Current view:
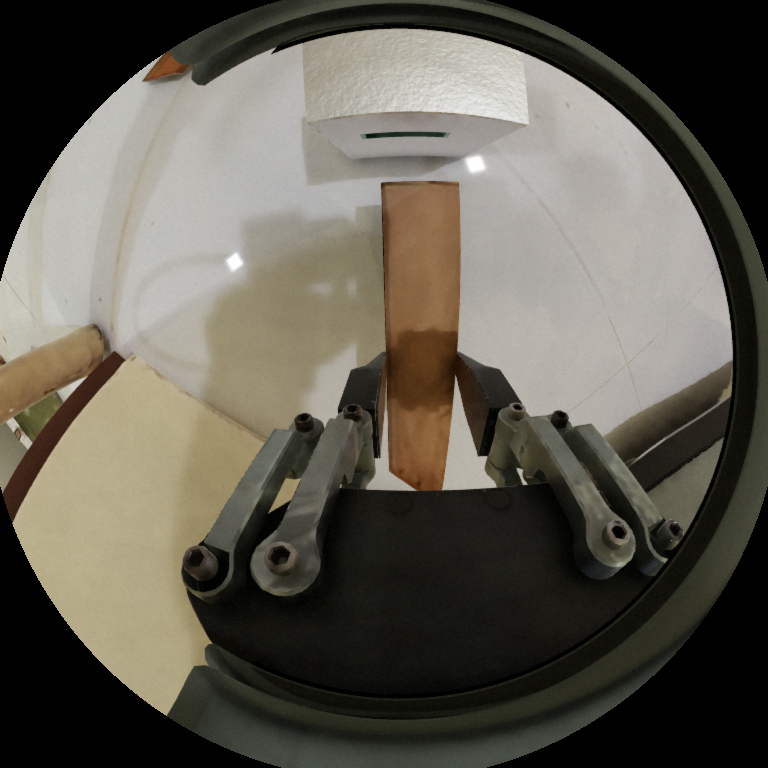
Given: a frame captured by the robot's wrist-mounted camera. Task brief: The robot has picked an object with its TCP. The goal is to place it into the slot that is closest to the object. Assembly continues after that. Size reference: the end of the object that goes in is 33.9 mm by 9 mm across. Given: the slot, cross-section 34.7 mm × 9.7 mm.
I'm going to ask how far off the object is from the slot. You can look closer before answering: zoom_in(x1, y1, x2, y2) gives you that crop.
zoom_in(160, 70, 610, 520)
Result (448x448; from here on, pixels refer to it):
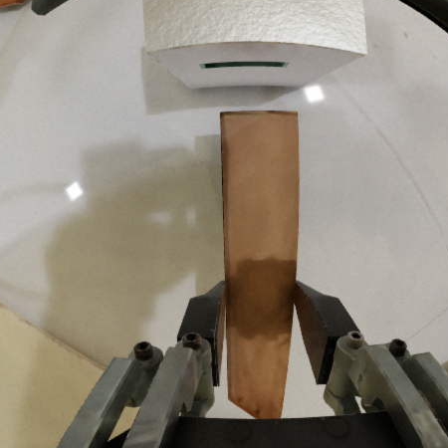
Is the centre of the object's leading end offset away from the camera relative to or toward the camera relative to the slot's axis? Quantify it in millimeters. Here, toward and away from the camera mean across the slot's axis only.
Toward, 0.2 mm
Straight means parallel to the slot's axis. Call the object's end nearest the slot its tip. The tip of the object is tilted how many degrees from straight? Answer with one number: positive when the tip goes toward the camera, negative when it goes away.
-14°
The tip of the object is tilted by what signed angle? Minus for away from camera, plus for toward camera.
-14°
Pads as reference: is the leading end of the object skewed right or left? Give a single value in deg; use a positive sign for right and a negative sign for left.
0
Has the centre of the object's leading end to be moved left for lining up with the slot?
Yes
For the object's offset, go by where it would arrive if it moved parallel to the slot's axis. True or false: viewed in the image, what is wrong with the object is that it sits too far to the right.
True
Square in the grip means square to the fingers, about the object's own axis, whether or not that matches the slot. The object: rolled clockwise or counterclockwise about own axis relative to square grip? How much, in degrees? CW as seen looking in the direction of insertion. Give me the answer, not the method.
Clockwise, 2°
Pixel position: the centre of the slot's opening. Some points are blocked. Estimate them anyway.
(244, 64)
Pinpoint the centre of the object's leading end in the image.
(258, 111)
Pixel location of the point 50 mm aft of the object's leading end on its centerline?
(260, 217)
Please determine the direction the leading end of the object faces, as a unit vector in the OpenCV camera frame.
[-0.03, -0.91, -0.41]
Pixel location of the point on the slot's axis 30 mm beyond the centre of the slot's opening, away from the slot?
(247, 124)
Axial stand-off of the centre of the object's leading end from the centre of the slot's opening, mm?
24.0 mm
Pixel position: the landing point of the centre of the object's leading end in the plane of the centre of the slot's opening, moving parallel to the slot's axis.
(256, 63)
